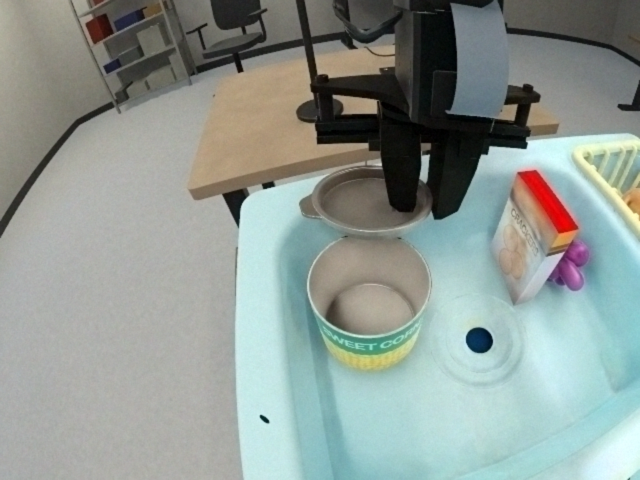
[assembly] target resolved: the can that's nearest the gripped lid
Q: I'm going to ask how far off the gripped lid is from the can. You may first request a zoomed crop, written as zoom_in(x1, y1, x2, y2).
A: zoom_in(210, 160, 530, 480)
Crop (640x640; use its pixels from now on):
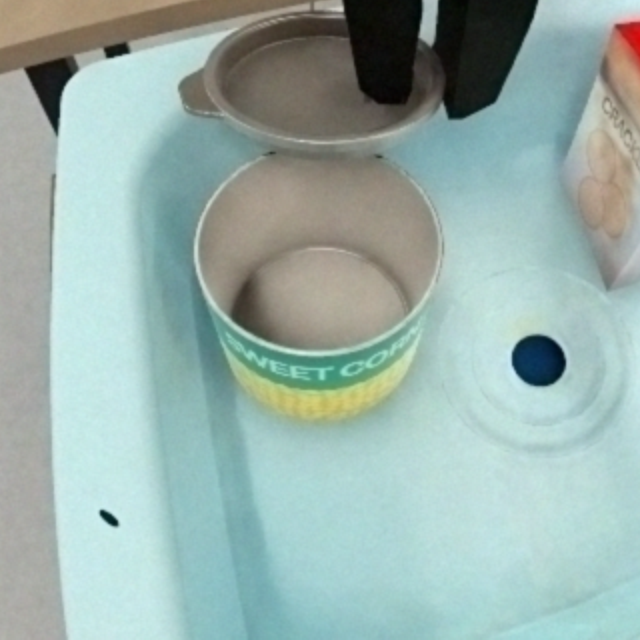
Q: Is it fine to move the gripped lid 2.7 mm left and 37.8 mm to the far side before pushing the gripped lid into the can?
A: Not yet. That move goes the wrong way. Swing the gripped lid's upper end 3° left and 9° to the near side, pivoting on its leading end. Shift the gripped lid 2.7 mm left and 37.8 mm to the near side. Then push it straight in.
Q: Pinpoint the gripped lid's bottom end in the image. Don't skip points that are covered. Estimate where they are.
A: (324, 93)
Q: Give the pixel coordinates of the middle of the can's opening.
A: (318, 237)
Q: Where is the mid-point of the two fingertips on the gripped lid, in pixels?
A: (421, 87)
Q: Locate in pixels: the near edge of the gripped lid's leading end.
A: (328, 162)
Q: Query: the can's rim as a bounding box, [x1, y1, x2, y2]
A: [198, 145, 437, 350]
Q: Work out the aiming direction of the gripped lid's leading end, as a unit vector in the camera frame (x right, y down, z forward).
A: [0.09, 0.75, 0.65]
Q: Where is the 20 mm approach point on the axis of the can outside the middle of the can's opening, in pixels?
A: (316, 186)
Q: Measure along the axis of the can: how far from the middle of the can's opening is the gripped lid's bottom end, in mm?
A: 10.2 mm
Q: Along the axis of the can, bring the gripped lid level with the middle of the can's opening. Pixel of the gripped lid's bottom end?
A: (325, 120)
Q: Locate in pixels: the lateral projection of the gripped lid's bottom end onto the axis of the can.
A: (317, 213)
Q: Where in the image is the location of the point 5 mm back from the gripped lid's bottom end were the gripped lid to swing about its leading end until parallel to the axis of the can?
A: (323, 79)
